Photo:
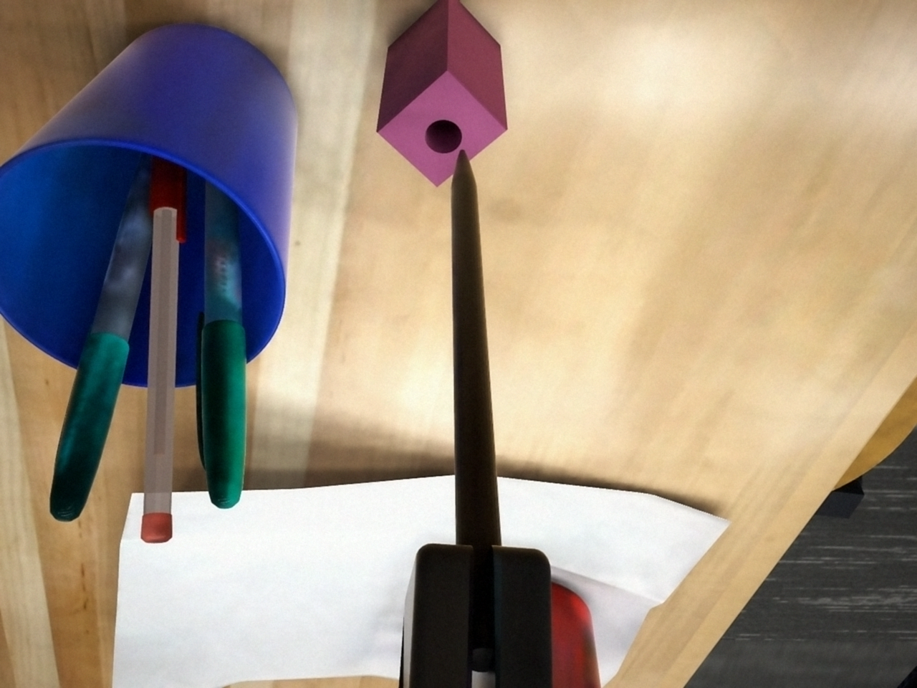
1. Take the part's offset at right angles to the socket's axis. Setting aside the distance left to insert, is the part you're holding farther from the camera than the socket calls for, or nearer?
Nearer
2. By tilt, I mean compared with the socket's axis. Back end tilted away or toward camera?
toward
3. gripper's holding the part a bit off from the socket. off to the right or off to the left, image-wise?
to the right
